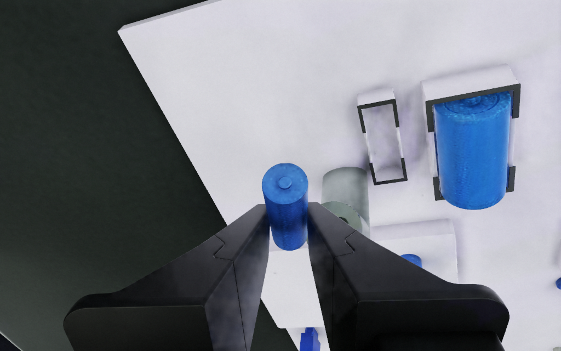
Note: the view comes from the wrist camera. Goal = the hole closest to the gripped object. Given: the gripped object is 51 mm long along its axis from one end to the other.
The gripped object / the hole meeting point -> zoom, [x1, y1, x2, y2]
[190, 100, 410, 320]
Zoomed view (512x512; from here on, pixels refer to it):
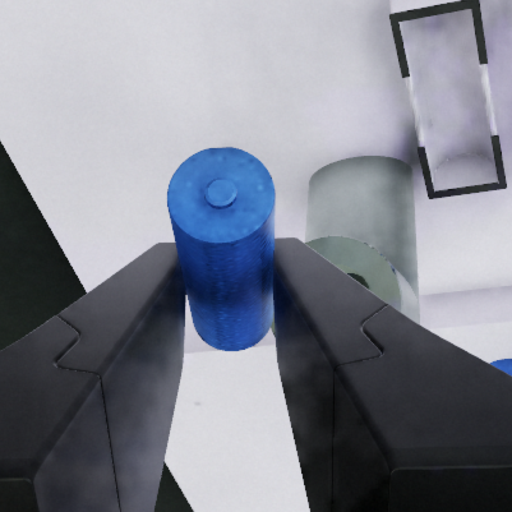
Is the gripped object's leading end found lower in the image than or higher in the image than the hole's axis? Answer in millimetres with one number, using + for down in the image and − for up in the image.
4.3
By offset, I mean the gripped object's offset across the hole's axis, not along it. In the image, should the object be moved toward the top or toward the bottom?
Top
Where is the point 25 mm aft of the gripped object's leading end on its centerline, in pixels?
(226, 262)
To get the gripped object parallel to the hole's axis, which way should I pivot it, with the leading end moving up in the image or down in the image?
Up
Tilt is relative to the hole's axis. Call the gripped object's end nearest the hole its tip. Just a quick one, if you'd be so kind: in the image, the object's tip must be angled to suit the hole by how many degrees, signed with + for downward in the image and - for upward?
-12°
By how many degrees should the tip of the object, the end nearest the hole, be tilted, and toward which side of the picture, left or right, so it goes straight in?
15° to the right
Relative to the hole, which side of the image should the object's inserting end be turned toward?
Right
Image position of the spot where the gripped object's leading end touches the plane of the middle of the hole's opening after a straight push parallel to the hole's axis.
(268, 326)
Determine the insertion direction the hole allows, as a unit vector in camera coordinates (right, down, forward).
[0.32, 0.24, 0.92]
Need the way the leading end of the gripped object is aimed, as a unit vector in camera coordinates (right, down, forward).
[0.06, 0.45, 0.89]
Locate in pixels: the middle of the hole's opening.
(332, 302)
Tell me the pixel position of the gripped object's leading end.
(232, 313)
